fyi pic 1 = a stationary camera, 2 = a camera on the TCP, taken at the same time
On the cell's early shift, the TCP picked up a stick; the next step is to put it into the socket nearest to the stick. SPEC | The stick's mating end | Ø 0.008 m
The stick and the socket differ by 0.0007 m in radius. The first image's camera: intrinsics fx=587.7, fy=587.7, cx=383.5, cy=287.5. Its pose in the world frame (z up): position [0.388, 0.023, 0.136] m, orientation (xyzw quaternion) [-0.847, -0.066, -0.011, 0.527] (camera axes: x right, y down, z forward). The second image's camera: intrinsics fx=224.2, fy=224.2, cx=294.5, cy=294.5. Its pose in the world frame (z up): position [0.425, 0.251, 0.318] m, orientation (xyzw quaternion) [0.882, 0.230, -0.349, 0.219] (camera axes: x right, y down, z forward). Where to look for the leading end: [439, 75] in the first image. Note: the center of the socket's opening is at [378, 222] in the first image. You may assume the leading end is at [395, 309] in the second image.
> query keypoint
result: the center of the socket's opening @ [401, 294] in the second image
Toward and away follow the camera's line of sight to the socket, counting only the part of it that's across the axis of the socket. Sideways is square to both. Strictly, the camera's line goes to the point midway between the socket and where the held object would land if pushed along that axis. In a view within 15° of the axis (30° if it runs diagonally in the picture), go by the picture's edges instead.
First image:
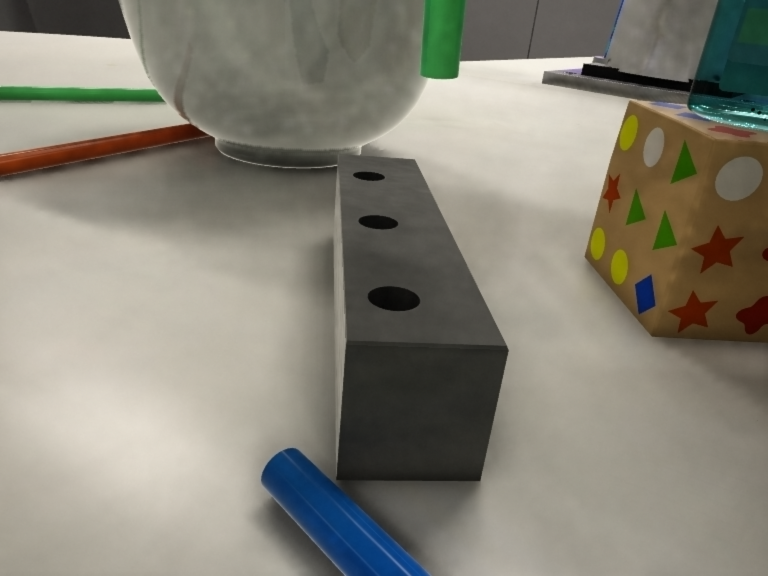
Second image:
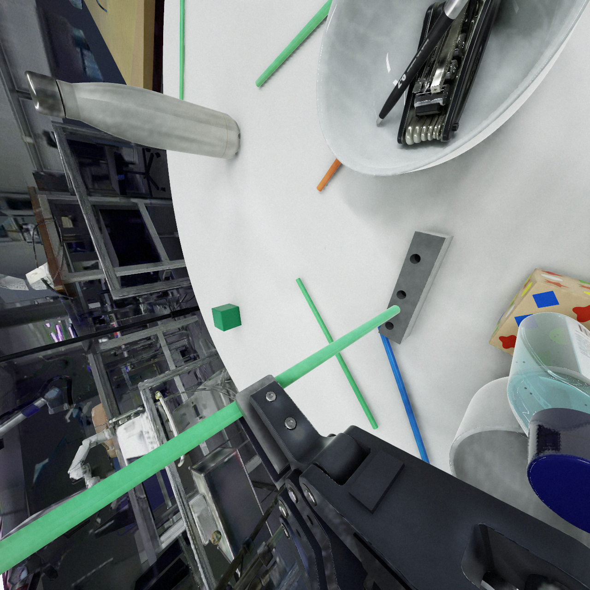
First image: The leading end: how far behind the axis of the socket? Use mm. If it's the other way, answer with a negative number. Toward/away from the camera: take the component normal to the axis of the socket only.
-0.3
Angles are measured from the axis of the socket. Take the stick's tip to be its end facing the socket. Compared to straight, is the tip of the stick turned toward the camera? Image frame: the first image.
No
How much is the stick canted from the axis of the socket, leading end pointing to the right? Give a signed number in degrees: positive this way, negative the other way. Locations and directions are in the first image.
3
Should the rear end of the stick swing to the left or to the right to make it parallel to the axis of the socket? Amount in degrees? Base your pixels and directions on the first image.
right, 3°
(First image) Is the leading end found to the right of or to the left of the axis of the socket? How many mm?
right, 9.9 mm
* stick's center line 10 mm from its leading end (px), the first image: [443, 23]
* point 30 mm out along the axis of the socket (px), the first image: [390, 89]
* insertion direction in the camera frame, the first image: [-0.09, 0.89, 0.45]
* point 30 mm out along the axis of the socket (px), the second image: [388, 302]
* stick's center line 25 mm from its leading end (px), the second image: [380, 318]
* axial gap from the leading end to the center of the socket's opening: 33.9 mm
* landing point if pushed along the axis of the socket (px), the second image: [410, 300]
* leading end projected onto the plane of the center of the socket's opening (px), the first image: [420, 227]
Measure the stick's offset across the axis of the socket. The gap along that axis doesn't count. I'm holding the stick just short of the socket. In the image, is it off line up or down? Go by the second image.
down
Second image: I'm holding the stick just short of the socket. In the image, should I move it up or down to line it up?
up
